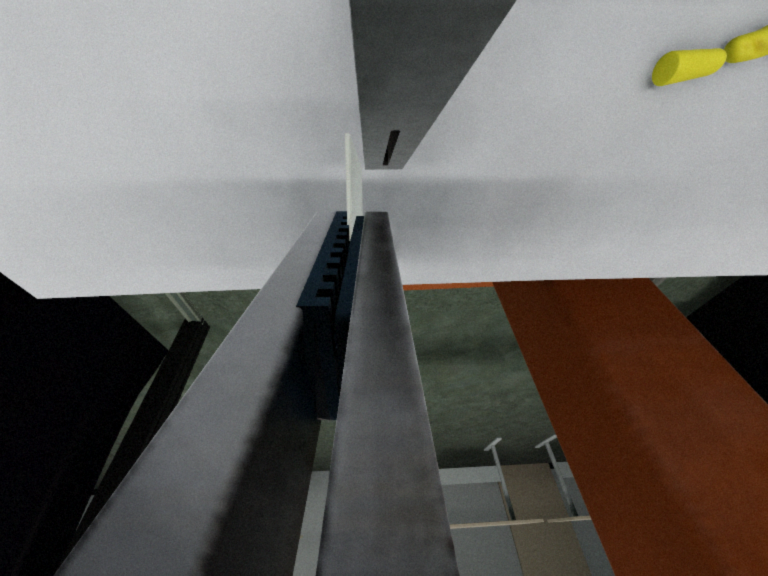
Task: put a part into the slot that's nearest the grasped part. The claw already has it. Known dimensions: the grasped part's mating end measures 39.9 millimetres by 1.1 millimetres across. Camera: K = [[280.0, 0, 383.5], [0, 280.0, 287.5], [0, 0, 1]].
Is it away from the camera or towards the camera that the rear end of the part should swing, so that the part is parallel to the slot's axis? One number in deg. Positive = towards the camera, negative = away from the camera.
1
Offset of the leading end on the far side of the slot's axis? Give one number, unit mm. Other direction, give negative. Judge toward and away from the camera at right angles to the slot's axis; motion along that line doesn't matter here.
-3.4
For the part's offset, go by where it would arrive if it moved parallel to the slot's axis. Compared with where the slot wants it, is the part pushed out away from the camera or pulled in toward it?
Pulled in
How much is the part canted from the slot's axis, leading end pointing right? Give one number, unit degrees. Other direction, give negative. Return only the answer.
1
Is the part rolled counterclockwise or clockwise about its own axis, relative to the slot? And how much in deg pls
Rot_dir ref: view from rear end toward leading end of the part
2 degrees counterclockwise
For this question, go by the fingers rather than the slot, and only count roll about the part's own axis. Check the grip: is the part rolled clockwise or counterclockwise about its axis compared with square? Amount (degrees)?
0 degrees
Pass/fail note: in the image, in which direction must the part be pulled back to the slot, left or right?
Right
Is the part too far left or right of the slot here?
left
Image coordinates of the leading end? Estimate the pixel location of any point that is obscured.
(355, 153)
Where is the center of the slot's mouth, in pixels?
(389, 152)
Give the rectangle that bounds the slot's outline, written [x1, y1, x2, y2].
[382, 130, 400, 165]
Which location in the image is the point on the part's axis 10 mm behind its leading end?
(356, 192)
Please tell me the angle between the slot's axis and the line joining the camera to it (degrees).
78
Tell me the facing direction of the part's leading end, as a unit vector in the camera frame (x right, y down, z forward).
[0.01, -0.96, -0.26]
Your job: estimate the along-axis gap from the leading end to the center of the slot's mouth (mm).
0.9
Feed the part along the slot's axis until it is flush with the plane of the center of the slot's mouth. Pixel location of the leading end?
(355, 149)
